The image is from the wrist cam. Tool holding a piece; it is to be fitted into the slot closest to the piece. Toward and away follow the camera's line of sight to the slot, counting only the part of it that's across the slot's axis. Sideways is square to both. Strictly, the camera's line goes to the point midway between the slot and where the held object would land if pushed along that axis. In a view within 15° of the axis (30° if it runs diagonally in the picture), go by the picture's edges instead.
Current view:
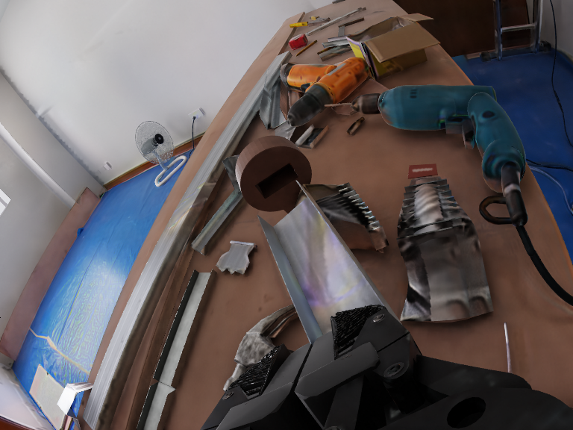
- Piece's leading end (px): (284, 204)
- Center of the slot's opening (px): (277, 181)
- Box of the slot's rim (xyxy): [254, 162, 298, 199]
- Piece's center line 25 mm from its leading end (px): (293, 221)
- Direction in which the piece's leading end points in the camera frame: [-0.30, -0.54, 0.79]
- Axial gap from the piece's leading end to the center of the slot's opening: 68 mm
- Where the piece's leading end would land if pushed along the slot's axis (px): (264, 168)
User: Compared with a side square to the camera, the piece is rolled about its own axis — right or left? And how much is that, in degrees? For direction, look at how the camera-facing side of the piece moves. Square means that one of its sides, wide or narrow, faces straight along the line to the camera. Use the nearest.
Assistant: 15 degrees left
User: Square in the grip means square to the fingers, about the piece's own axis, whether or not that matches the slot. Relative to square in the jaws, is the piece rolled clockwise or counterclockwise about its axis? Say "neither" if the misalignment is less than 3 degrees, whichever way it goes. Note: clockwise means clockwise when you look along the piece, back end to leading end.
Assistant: Counterclockwise
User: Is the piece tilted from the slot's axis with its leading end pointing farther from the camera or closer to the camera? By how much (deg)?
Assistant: 2 degrees farther
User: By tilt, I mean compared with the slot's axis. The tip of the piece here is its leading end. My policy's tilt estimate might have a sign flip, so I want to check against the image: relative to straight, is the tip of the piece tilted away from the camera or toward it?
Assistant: The tip is tilted away from the camera.
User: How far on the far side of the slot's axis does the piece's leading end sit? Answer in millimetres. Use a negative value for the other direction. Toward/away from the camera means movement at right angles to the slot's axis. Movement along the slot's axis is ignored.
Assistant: -21
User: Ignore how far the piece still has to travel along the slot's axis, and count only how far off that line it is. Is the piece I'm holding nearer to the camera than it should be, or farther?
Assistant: It's nearer than it should be.
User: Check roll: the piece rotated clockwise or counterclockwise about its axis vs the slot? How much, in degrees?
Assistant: 10 degrees counterclockwise
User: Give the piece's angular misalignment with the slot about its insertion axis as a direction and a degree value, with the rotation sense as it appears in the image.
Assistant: anticlockwise 10 deg
